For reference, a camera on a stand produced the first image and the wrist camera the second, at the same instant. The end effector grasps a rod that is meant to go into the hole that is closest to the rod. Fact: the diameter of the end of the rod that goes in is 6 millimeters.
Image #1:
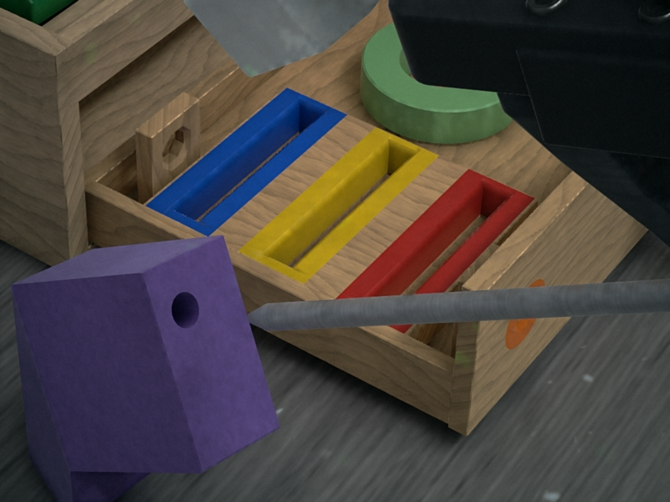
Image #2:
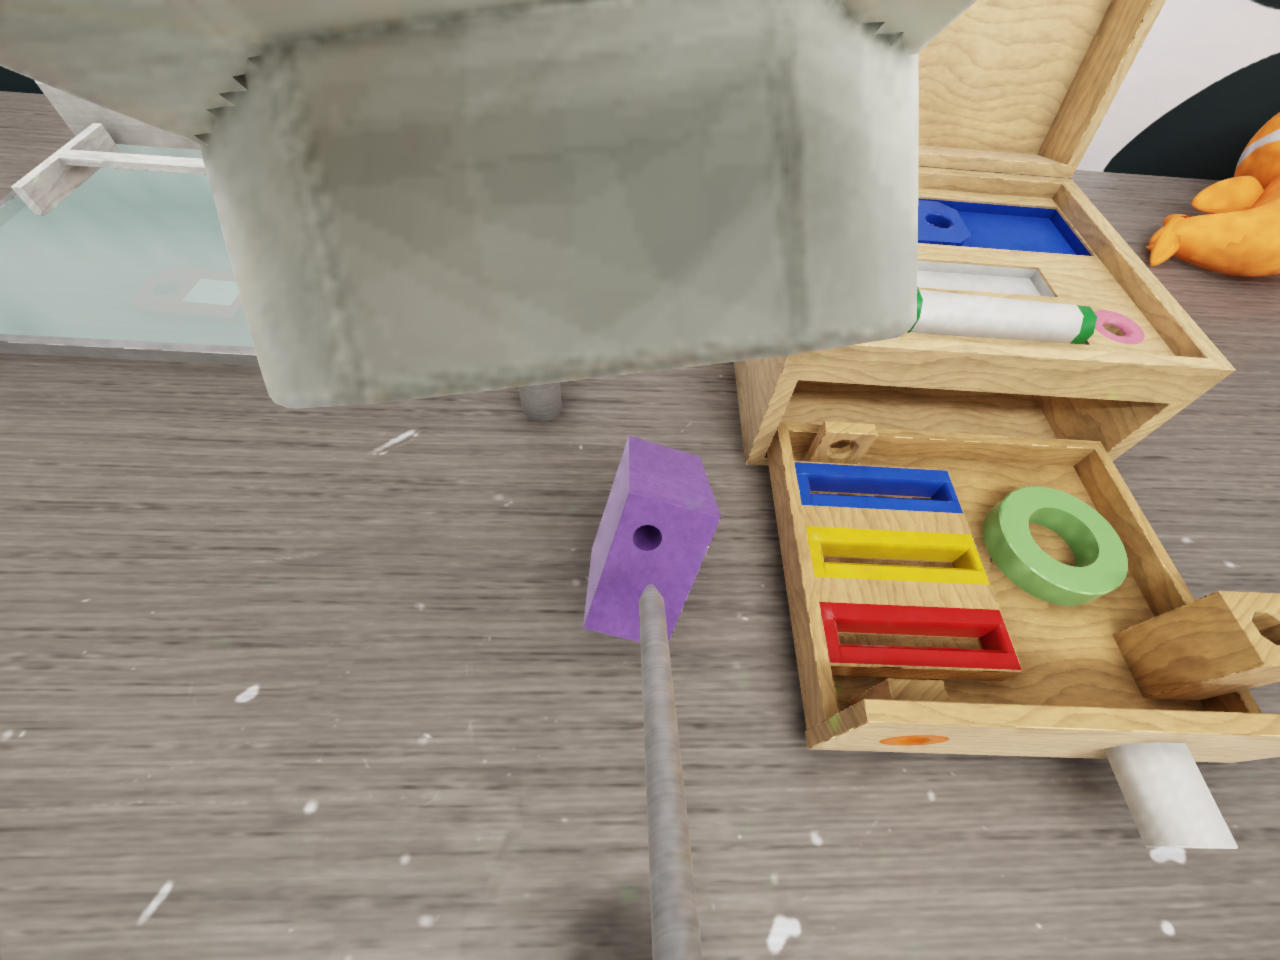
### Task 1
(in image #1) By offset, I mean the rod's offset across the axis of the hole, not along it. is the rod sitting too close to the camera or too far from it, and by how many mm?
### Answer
too far from the camera, 2.0 mm
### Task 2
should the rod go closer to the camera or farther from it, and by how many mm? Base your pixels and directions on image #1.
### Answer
closer to the camera, 2.0 mm
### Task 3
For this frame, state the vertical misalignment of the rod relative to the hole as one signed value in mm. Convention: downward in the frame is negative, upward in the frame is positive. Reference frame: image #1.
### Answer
-2.7 mm
